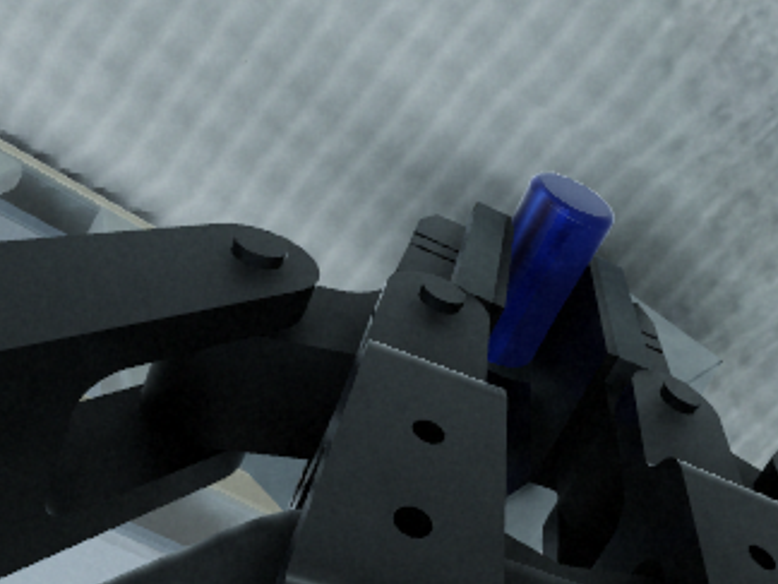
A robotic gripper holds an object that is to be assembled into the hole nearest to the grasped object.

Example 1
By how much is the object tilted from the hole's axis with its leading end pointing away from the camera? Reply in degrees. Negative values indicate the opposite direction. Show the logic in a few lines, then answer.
Leading end at (495,340)
30 mm back along its center line: (575,195)
If it were straight, that would be at (574,190)
The difference has a component of 3.5 px towards the camera
At about 1.54 px/mm, that's 3.5 / 1.54 = 2.3 mm
Its rear end leans asin(2.3 / 30) = 4° that way, so its leading end points away from the camera
So: +4
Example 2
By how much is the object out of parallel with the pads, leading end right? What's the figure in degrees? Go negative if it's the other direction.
0
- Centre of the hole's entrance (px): (502,346)
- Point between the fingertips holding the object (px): (523,299)
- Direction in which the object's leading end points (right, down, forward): [-0.47, 0.80, 0.38]
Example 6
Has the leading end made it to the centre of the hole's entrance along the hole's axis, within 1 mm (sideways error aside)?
Yes
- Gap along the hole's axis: 0.8 mm
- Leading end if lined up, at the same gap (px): (504,342)
